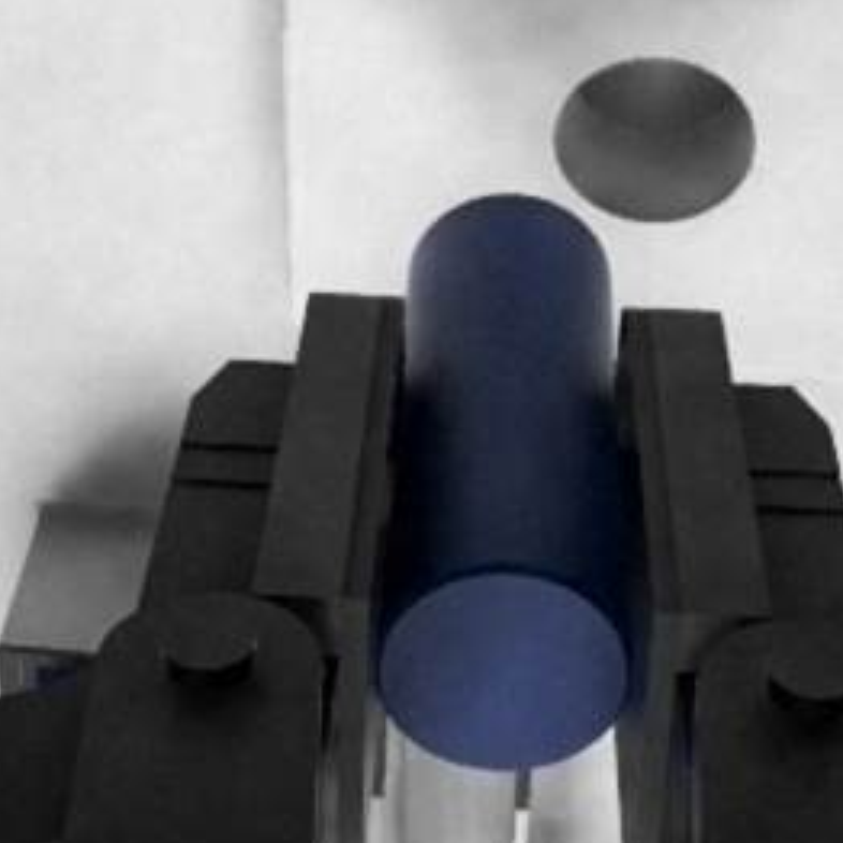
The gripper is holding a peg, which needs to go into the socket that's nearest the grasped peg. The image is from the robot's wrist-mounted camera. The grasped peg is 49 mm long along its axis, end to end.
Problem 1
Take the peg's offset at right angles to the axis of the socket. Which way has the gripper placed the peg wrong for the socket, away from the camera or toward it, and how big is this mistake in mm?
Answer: Away from the camera, 2.9 mm.
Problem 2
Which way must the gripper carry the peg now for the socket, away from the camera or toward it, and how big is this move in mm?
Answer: Toward the camera, 2.9 mm.
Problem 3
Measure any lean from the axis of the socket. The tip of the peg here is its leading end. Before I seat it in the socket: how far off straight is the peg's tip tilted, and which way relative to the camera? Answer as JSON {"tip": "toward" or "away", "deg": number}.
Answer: {"tip": "away", "deg": 9.3}
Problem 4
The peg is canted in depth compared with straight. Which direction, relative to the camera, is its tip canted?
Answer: Away from the camera
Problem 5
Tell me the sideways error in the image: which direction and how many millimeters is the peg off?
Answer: Left, 11.0 mm
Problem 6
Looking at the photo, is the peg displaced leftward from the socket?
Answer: Yes
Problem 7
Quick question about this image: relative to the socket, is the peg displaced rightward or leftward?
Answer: It's displaced leftward.
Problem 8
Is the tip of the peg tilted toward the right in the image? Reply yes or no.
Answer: no
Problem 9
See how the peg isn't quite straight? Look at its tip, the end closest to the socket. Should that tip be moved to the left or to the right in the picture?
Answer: Right
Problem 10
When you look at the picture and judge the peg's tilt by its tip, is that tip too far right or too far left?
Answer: The tip is too far left.
